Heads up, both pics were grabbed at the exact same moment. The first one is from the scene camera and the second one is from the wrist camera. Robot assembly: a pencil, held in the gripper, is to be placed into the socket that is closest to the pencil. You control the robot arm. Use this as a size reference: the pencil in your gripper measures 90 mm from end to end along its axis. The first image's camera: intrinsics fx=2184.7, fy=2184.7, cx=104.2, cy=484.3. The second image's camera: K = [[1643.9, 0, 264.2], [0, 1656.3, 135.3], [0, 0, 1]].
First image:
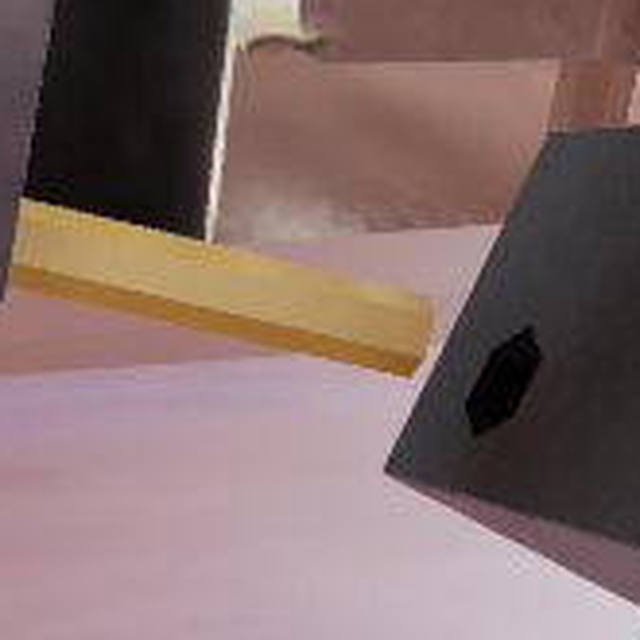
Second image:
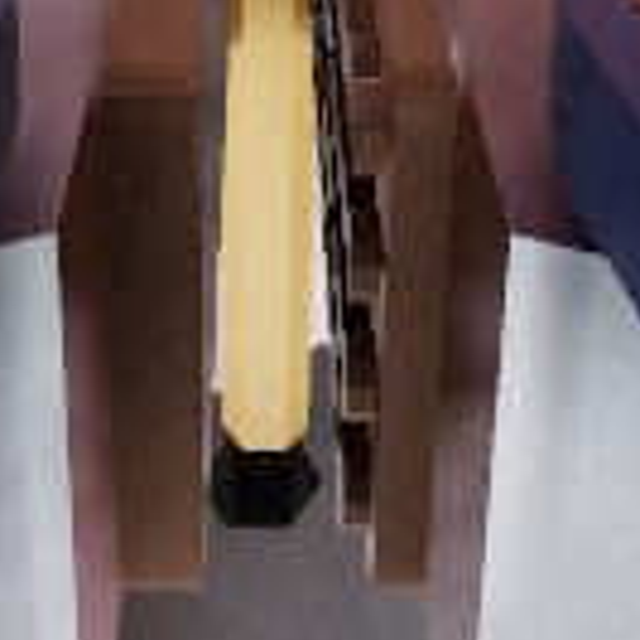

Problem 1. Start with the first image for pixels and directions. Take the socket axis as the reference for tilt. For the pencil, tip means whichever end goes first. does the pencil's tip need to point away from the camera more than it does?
yes
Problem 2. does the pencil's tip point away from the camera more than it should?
no
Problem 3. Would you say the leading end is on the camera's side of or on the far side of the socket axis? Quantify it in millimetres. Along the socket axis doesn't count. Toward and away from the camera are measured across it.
0 mm
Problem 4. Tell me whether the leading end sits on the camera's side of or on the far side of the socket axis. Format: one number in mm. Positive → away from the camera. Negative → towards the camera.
0
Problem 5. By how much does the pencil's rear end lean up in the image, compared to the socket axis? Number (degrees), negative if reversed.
-15
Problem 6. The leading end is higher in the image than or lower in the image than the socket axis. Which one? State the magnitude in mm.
0 mm
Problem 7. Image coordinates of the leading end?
(420, 337)
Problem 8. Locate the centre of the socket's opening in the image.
(502, 382)
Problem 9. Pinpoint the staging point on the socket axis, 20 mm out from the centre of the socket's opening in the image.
(282, 262)
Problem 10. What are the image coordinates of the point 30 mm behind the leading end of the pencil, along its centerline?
(31, 245)
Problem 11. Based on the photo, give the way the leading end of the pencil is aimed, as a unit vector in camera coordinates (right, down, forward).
[0.97, 0.21, 0.14]
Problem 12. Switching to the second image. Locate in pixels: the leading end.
(265, 424)
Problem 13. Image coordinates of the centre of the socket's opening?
(260, 479)
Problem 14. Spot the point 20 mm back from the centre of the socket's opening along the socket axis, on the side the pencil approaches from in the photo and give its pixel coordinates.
(258, 324)
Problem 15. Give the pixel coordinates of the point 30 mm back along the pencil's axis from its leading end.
(268, 70)
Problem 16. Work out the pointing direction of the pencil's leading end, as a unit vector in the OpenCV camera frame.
[-0.01, 0.86, 0.51]
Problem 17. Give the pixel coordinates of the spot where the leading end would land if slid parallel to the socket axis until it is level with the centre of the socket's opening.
(266, 478)
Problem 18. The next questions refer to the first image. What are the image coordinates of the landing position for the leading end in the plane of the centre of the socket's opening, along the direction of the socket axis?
(500, 380)
